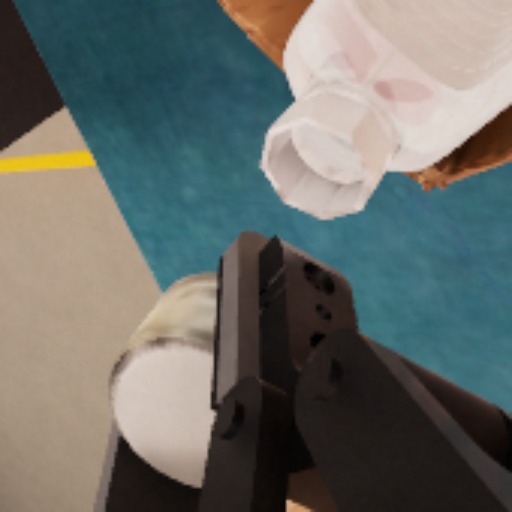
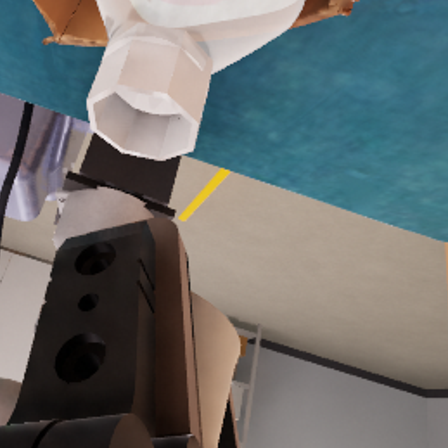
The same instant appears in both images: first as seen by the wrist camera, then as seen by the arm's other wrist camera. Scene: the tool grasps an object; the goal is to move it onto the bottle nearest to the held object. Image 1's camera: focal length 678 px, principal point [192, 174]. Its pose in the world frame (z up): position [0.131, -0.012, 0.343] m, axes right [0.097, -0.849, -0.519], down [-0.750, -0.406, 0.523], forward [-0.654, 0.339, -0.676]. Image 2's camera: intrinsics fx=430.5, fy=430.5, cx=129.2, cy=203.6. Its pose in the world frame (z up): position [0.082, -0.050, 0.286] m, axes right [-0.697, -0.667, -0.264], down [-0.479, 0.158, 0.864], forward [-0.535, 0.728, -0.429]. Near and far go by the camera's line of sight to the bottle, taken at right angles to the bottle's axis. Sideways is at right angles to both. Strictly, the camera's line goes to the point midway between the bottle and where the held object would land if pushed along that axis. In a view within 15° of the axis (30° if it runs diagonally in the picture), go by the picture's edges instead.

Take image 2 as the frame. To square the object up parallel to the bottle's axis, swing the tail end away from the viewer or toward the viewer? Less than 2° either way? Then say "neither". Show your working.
If it were straight, the object would be seen about 79° from end-on
It's seen about 62° from end-on
Its tail end leans 79 - 62 = 17° toward the viewer, so its leading end points away from the viewer
Final answer: Away

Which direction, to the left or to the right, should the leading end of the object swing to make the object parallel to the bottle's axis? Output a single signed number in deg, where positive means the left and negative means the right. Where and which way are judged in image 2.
8

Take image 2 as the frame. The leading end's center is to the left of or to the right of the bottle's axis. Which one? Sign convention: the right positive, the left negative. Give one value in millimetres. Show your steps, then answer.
Leading end at [158, 325], bottle at [140, 126]
Gap along the axis ≈ 39.2 mm
Pushed straight on, it lands at [197, 163]
Its miss has a component of 64.2 px to the right
Scale that way ≈ 4.35 px/mm
Offset = 64.2 / 4.35 = 14.8 mm
Final answer: 14.8

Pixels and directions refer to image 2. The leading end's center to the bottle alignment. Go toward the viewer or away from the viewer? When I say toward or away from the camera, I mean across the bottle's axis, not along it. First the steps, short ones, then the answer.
Image 2: leading end at [158, 325], bottle at [140, 126]
Image 1: leading end at [227, 346], bottle at [313, 170]
Let g be the gap along the axis, d the offset away from image 2's camera, and s the offset to the right in image 2
s ≈ 14.8 mm
In image 2 it looks 35.9 mm out along the axis: 0.81 g + 0.58 d - 0.05 s = 35.9
In image 1 it looks 7.6 mm across the axis (right is positive): -0.55 d + 0.83 s = 7.6
Solving: g = 39.1 mm, d = 8.5 mm
Final answer: Toward

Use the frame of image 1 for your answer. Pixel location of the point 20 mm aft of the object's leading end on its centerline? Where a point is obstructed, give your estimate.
[191, 413]

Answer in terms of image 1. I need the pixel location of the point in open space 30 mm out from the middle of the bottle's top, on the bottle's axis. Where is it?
[249, 253]

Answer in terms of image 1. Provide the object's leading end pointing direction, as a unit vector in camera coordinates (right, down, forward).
[0.35, -0.34, 0.87]

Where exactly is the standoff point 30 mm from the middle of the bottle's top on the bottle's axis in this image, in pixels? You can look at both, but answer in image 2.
[101, 249]

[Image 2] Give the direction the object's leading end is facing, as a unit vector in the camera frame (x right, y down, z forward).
[0.36, -0.66, 0.66]

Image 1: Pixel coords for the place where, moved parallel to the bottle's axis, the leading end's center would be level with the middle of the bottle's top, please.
[309, 229]

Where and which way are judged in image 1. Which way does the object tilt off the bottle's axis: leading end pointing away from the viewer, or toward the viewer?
Away
